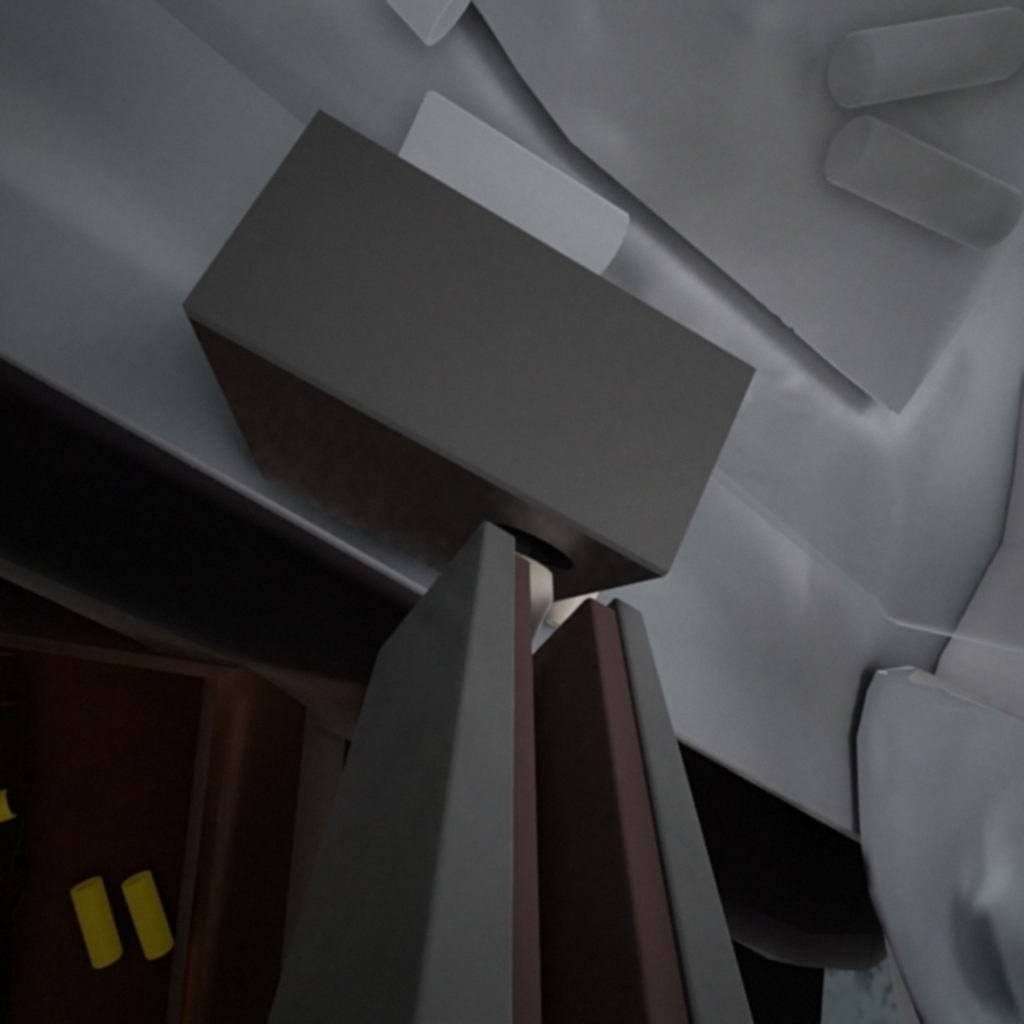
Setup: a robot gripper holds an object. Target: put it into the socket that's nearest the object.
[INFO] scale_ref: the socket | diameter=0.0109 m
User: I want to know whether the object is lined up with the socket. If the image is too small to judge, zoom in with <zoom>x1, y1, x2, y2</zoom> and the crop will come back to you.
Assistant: <zoom>440, 460, 630, 650</zoom>
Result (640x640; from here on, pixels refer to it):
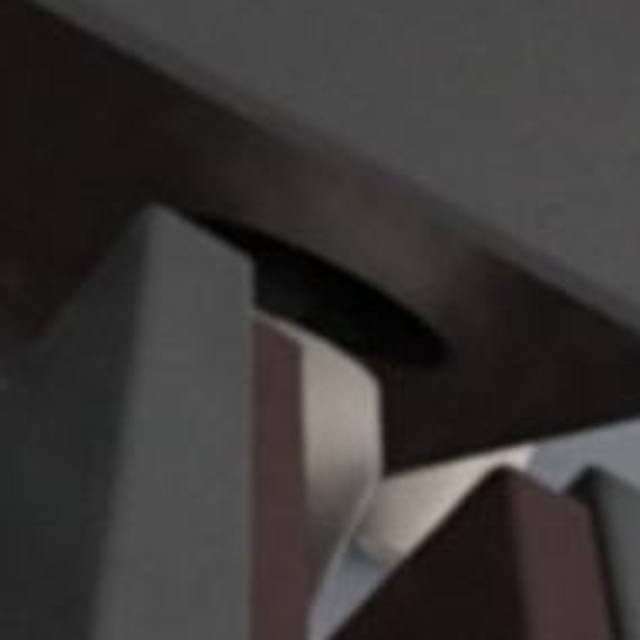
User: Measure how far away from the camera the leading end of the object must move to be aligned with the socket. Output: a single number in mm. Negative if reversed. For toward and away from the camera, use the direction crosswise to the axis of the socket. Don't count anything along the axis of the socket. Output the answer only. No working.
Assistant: 1.8
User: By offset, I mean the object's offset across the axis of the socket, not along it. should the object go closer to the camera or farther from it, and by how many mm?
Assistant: farther from the camera, 1.8 mm
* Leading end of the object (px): (291, 335)
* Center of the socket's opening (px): (308, 293)
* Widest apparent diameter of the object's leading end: 228 px
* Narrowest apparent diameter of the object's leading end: 51 px
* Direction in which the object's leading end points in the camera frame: [0.43, -0.86, 0.27]
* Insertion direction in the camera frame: [0.44, -0.86, 0.26]
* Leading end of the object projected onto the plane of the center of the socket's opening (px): (316, 283)
